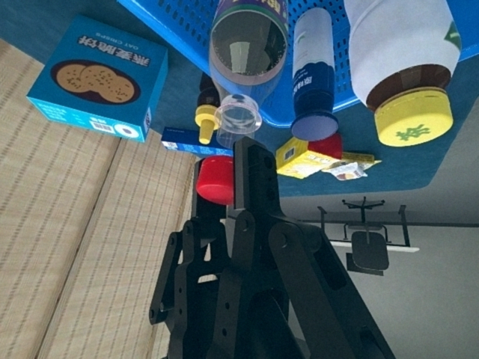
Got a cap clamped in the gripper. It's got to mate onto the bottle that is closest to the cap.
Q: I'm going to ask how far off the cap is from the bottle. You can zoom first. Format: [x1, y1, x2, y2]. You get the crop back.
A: [150, 80, 290, 220]
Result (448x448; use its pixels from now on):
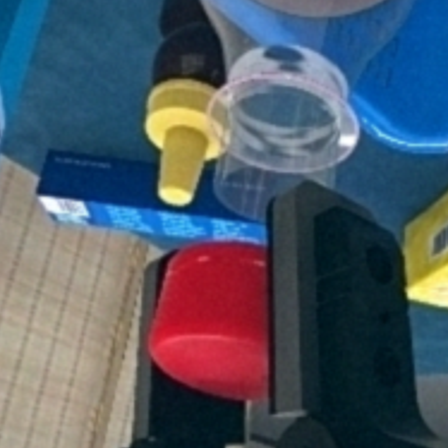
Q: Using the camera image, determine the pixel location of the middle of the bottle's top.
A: [272, 195]
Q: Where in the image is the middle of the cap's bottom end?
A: [249, 288]
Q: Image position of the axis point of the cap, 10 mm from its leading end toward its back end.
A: [239, 336]
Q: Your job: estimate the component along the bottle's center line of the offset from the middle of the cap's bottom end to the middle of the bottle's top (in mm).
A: 24
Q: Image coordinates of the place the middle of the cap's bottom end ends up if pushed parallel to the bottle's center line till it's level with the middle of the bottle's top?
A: [266, 178]
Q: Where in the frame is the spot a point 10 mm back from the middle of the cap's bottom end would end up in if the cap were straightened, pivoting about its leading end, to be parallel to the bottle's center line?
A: [241, 339]
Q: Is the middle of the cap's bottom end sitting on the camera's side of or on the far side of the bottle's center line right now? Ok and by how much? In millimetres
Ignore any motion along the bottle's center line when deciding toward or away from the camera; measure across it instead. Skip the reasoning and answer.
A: 6 mm to the camera's side
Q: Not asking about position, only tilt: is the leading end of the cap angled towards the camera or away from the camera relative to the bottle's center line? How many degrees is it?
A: 8° away
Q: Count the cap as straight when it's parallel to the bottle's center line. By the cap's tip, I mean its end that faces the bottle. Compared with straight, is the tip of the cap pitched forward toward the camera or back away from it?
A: The tip is pitched back away from the camera.
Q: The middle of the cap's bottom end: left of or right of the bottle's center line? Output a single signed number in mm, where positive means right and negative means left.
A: -2
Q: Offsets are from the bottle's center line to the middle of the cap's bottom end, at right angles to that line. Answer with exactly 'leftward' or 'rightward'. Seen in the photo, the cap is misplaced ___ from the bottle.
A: leftward
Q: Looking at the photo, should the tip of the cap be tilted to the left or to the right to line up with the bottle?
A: To the left.
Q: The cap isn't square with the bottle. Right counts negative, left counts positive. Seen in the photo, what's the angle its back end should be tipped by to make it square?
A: -3°
